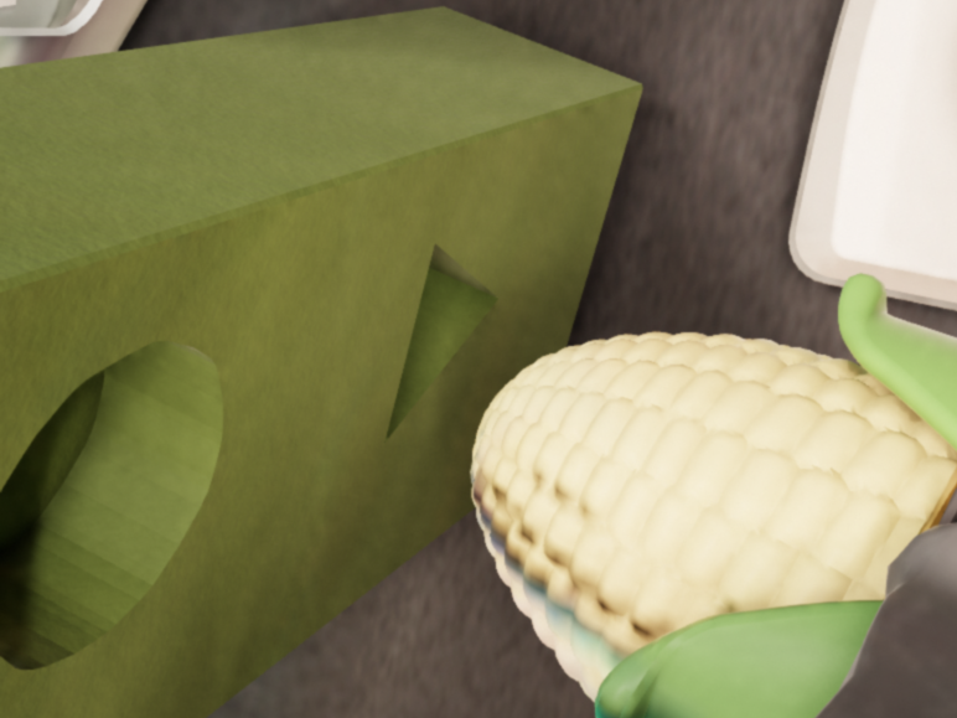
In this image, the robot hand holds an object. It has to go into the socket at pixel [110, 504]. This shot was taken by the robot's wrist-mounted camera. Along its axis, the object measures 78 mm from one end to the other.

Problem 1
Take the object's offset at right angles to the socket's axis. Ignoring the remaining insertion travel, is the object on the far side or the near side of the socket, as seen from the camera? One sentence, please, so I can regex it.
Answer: It is on the far side.
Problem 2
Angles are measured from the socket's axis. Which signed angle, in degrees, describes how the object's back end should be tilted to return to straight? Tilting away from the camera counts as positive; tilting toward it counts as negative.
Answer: +3°
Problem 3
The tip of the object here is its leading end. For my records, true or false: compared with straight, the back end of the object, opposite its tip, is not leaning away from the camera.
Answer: True
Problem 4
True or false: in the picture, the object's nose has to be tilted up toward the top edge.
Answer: False
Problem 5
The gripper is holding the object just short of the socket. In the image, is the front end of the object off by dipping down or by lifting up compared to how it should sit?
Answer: up
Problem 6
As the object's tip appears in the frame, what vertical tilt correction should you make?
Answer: Tip tilted down
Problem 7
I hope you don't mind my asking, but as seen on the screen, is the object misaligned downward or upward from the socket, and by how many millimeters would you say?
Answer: Upward, 22 mm
